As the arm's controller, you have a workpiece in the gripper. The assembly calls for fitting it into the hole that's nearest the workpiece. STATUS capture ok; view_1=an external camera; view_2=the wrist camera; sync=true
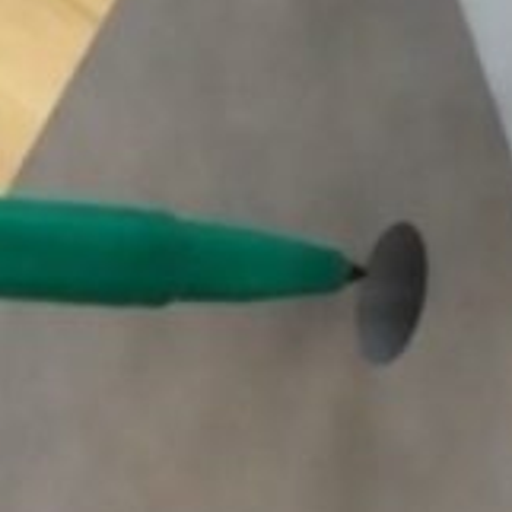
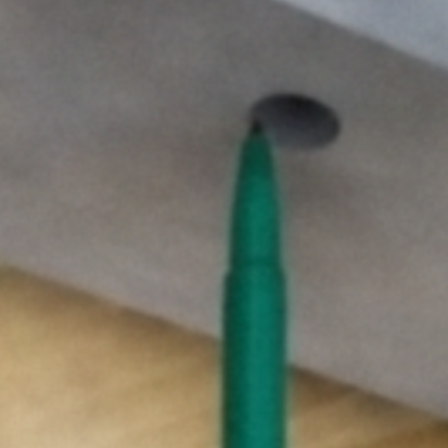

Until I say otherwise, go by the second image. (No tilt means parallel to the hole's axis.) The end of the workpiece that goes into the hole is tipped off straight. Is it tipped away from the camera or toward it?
toward

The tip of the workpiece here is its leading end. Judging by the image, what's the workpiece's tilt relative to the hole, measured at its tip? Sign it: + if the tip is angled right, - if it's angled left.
-12.4°

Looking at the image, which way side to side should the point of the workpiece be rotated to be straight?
Right

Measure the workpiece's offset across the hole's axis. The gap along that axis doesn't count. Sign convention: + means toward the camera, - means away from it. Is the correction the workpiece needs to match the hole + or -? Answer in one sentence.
The correction is +.
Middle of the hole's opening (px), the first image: (391, 294)
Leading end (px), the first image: (367, 273)
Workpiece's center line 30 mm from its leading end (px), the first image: (75, 253)
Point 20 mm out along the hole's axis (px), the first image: (178, 250)
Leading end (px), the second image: (256, 119)
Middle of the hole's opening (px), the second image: (293, 123)
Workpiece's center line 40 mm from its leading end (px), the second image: (253, 416)
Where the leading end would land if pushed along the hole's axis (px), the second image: (256, 118)
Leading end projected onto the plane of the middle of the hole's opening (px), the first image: (368, 274)

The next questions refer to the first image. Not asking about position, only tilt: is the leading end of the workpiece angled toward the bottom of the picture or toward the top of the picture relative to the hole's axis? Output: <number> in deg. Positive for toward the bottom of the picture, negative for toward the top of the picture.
-6.2

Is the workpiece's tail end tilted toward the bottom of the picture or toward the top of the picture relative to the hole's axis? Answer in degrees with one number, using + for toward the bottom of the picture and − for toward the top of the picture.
+6.2
